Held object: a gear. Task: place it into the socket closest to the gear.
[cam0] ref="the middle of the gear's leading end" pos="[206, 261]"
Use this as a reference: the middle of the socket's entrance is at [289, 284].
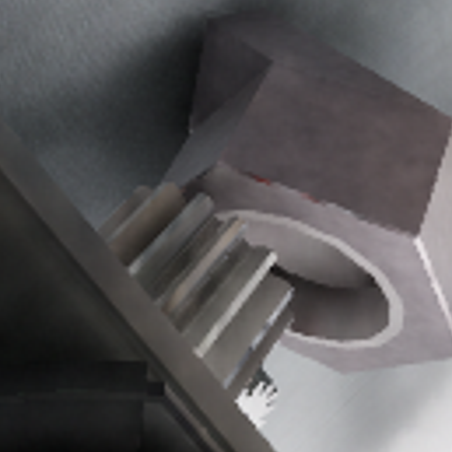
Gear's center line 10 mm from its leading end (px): [178, 294]
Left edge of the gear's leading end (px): [127, 205]
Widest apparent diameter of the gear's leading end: 203 px
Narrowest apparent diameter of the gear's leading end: 103 px
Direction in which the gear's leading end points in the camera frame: [0.60, -0.57, 0.56]
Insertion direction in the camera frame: [0.45, -0.71, 0.54]
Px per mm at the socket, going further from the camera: 2.2
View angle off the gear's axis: 60 degrees
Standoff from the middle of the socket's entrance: 8 mm
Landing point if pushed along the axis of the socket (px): [221, 233]

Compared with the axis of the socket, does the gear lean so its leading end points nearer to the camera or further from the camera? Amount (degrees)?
Further, 5 degrees

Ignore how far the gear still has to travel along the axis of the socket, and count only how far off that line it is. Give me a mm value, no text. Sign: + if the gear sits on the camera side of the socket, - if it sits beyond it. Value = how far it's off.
7

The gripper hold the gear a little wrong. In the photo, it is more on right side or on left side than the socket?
Left side

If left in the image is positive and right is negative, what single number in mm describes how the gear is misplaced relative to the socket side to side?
+18 mm
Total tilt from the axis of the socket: 12 degrees
